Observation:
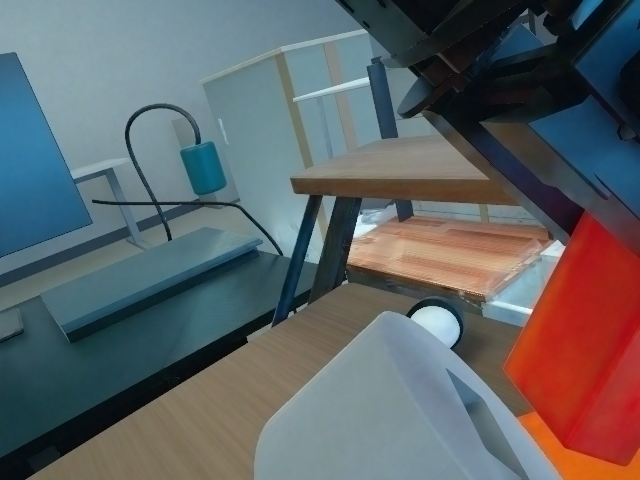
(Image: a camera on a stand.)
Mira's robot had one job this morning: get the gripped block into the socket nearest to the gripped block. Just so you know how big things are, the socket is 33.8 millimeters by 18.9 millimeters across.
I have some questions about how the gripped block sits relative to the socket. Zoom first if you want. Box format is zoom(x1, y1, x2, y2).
zoom(290, 130, 640, 480)
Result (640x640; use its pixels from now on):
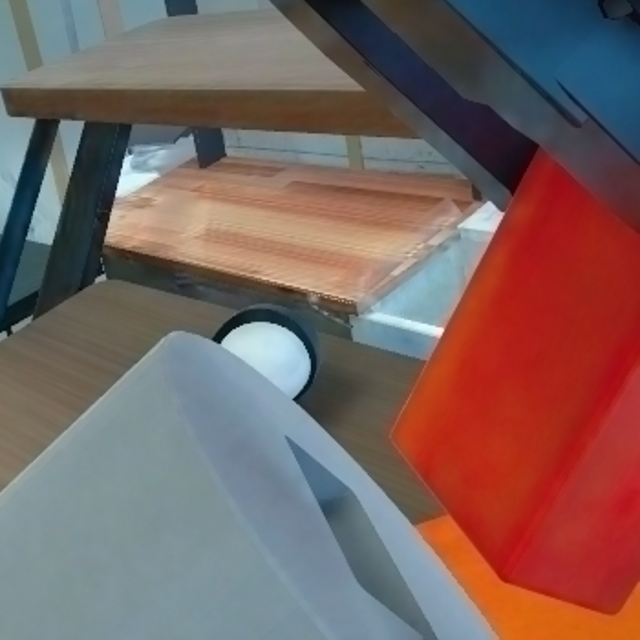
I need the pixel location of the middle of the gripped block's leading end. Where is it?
[486, 518]
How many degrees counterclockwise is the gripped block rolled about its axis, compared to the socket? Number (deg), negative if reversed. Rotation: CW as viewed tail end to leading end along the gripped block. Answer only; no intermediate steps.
-3
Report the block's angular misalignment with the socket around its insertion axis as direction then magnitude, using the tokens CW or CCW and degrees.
CW 3
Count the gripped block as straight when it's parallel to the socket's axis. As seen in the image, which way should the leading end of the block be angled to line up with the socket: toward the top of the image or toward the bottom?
top
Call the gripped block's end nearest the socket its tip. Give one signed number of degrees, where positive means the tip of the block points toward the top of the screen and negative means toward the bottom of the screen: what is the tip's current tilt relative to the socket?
-18
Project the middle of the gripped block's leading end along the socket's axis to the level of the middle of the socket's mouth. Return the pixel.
[371, 607]
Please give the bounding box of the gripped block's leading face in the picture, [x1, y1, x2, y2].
[383, 437, 619, 625]
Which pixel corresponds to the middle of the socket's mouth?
[356, 531]
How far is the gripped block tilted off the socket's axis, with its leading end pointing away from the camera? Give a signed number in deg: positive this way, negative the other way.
13
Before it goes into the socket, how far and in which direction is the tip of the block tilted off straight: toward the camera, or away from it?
13° away from the camera
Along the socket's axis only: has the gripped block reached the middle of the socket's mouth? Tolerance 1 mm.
no
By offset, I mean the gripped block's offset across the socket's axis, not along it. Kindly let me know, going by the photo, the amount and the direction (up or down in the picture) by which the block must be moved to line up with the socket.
Up, 8 mm
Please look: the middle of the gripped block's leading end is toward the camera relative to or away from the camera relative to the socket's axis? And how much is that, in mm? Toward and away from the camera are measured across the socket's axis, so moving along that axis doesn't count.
toward, 20 mm
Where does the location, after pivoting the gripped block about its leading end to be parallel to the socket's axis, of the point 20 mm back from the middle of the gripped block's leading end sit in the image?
[621, 413]
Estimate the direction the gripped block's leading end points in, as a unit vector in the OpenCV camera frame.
[-0.34, 0.91, 0.23]
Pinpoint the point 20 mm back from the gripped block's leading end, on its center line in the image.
[565, 378]
